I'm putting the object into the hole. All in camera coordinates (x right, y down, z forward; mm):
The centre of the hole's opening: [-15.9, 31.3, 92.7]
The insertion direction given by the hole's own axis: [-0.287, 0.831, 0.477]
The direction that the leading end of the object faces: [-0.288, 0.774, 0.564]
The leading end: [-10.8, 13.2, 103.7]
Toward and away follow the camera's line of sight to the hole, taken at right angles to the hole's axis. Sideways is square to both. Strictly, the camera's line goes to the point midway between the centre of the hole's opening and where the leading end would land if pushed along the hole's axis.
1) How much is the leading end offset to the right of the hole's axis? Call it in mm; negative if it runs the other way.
0.2

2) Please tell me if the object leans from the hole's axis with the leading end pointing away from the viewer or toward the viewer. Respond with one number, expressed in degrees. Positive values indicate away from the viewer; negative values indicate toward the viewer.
6

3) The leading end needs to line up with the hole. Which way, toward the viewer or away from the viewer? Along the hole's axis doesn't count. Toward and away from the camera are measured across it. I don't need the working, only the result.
toward
